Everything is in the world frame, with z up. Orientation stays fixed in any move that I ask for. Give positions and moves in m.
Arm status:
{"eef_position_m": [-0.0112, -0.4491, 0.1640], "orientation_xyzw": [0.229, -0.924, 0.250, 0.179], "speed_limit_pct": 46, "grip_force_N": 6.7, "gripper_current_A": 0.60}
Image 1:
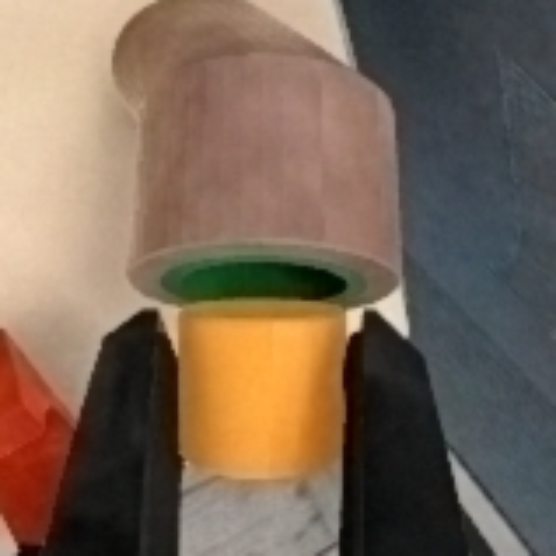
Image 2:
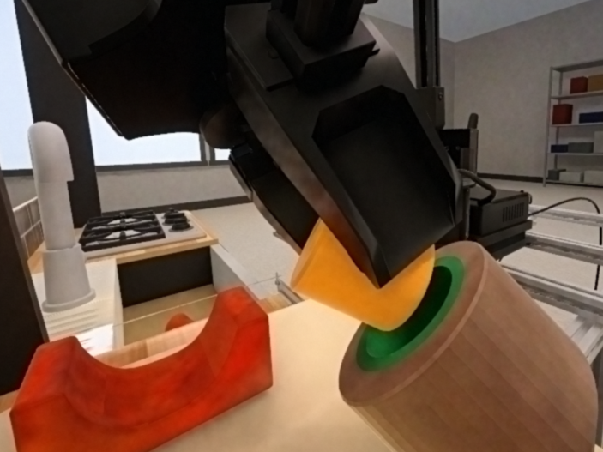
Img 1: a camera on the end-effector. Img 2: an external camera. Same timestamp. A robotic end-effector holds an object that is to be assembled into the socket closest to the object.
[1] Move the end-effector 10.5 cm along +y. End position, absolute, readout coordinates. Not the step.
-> [-0.0112, -0.3441, 0.1640]
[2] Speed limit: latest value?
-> 46%
